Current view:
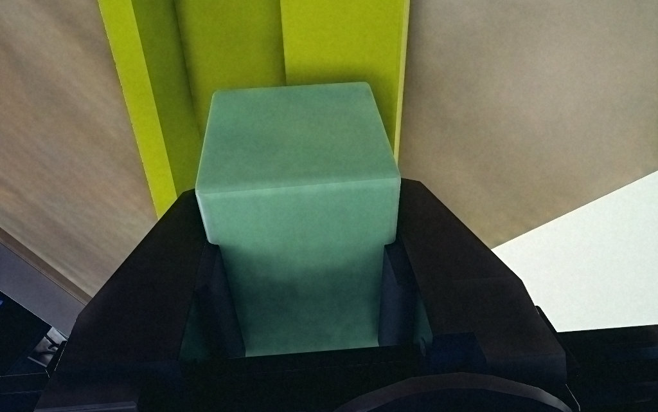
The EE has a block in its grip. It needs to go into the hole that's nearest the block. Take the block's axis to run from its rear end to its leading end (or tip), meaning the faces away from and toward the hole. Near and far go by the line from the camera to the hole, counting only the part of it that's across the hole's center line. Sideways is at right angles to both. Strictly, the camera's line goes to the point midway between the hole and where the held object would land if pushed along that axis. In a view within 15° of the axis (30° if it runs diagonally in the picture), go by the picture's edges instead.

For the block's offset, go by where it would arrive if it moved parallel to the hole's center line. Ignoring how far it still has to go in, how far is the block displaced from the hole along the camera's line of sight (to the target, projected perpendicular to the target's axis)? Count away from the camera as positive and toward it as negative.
+1.0 mm

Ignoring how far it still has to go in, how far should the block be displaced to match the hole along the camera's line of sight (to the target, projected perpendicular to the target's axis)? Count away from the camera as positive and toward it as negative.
-1.0 mm

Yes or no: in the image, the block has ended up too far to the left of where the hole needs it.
No

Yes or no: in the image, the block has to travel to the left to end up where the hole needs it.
Yes

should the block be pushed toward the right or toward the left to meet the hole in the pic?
toward the left

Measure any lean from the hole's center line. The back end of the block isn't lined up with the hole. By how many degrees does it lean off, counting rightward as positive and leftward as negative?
+16°

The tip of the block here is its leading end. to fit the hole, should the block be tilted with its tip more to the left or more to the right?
right

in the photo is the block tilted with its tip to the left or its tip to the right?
left
